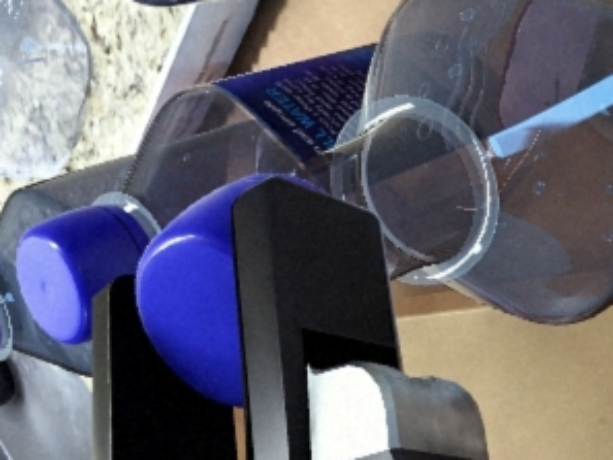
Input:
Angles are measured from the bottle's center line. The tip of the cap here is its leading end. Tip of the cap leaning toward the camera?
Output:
No
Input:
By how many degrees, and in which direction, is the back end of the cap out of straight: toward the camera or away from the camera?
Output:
6.8°, toward the camera
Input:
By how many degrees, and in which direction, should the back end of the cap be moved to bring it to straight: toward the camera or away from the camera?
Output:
6.8°, away from the camera
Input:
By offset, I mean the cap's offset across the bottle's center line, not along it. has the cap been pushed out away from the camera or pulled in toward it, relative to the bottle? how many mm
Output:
pushed out away from the camera, 6.1 mm
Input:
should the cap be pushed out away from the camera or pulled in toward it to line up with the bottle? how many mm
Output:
pulled in toward the camera, 6.1 mm
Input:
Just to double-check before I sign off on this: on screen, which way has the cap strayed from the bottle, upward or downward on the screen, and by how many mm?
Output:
Downward, 1.5 mm
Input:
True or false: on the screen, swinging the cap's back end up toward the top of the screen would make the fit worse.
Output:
False
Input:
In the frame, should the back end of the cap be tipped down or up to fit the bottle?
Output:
up
